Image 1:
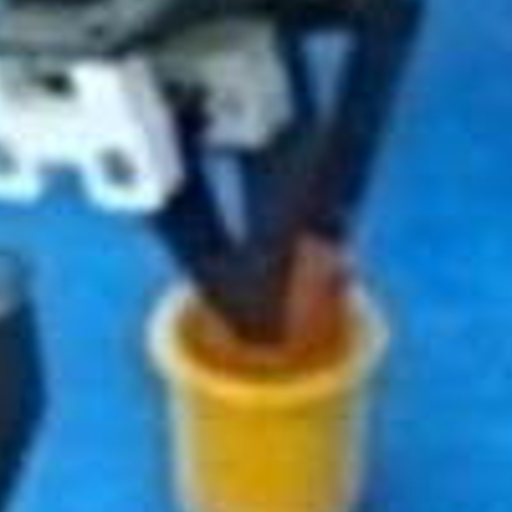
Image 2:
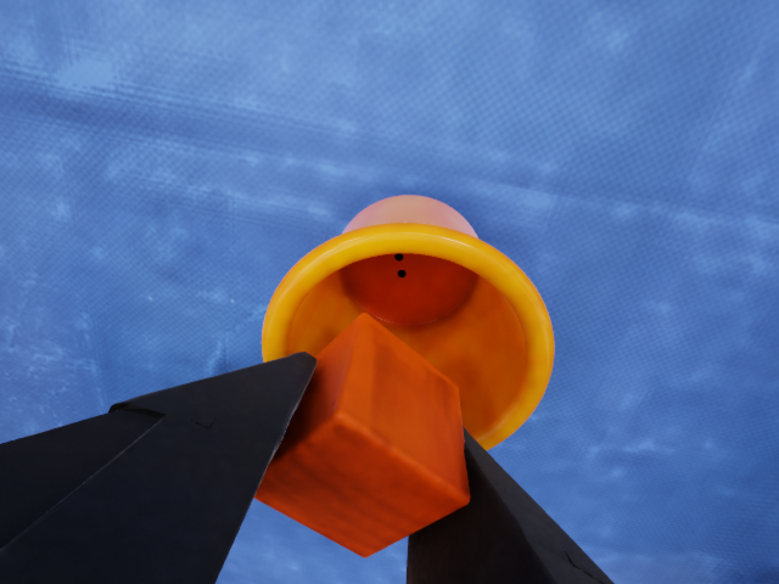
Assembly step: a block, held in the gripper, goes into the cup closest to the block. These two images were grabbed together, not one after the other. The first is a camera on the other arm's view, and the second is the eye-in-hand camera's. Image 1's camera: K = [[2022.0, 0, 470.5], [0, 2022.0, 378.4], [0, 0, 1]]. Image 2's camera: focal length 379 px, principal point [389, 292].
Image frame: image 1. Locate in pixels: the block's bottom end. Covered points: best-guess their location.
[280, 339]
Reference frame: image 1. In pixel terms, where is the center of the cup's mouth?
[269, 327]
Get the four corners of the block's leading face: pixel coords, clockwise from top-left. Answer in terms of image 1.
[212, 340], [274, 299], [347, 337], [286, 380]
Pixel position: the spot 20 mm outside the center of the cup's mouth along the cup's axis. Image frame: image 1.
[268, 265]
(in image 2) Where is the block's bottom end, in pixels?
[372, 381]
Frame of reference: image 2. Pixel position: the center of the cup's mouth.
[406, 369]
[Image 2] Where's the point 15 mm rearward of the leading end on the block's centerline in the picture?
[362, 442]
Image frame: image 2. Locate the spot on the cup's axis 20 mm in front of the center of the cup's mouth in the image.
[401, 447]
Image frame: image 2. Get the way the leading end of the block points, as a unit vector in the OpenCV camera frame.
[0.07, -0.49, 0.87]
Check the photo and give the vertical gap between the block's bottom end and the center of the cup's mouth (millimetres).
1.2
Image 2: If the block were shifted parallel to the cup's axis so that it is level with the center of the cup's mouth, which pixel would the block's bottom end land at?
[373, 378]
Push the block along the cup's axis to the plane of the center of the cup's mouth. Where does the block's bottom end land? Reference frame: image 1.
[280, 342]
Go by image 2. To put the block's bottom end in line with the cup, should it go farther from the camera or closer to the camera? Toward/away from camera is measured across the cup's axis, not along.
closer
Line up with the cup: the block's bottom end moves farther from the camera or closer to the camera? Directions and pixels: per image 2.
closer
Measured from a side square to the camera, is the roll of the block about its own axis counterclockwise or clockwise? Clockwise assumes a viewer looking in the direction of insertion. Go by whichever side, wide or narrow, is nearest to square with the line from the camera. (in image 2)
clockwise
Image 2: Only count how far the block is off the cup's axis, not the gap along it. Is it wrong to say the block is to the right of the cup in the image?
Yes
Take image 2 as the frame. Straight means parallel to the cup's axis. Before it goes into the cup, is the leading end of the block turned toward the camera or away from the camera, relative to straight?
toward
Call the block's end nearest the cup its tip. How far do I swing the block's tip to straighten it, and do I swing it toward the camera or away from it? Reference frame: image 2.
4°, away from the camera
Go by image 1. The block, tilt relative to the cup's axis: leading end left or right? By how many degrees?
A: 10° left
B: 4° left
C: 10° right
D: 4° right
B
